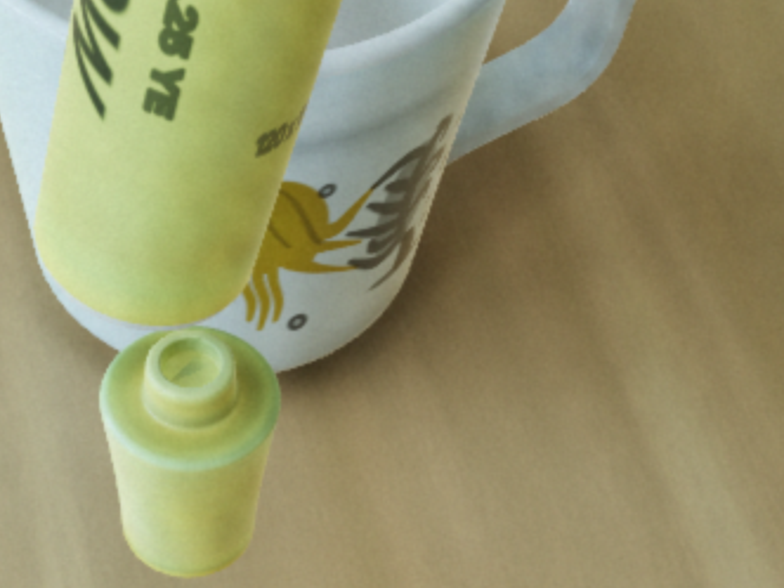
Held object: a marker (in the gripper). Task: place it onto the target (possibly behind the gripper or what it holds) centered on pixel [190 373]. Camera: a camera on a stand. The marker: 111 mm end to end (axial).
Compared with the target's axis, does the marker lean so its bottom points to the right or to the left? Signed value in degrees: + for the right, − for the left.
-11
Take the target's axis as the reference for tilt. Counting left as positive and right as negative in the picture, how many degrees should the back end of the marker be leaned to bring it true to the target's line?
11°
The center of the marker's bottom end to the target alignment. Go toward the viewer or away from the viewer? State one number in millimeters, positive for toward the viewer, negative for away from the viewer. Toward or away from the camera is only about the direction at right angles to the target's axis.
-9.1
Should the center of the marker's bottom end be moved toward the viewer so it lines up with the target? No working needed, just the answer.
no
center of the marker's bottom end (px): [142, 250]
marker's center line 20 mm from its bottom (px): [189, 64]
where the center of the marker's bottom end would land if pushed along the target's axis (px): [147, 447]
